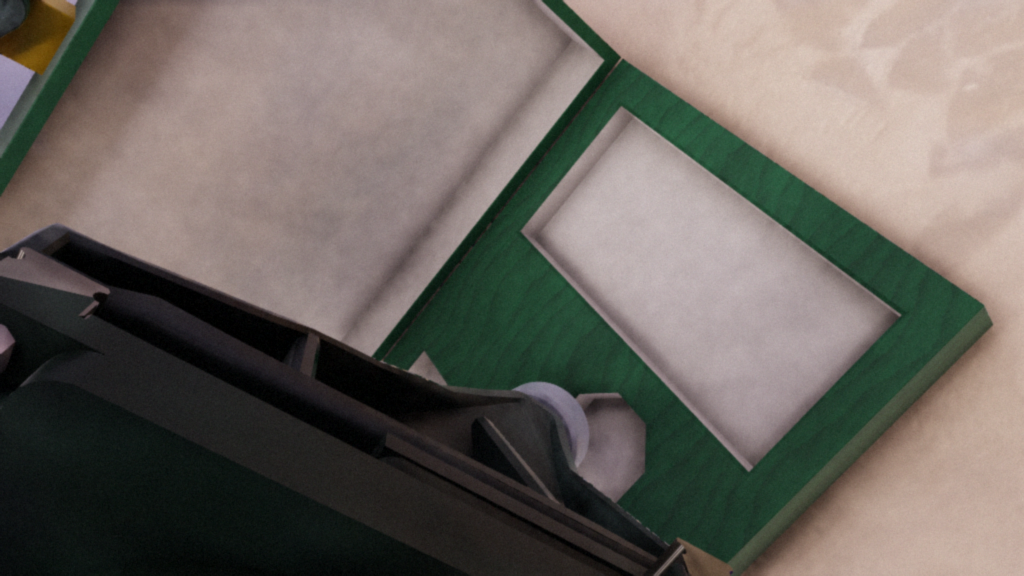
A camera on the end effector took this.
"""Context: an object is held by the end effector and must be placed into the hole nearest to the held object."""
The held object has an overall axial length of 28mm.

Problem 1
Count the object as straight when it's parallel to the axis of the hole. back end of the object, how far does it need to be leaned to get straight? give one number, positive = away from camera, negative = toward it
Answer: +18°

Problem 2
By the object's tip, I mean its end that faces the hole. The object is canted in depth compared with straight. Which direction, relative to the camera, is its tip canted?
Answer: Away from the camera
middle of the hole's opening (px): (594, 447)
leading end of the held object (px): (542, 430)

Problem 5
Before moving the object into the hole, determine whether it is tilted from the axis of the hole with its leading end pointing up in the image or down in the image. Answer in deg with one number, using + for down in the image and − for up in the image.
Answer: -18

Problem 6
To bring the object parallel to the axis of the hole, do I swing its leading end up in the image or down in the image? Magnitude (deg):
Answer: 18° down

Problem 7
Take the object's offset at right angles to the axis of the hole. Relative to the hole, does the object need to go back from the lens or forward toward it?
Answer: Forward toward the lens, 9.4 mm.

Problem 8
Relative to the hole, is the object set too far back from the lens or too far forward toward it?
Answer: Too far back from the lens, 9.4 mm.
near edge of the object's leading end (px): (590, 435)
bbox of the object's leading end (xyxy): [497, 381, 590, 478]
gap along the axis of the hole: 11.6 mm
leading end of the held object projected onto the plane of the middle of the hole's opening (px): (566, 435)
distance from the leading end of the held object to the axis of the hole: 9.5 mm
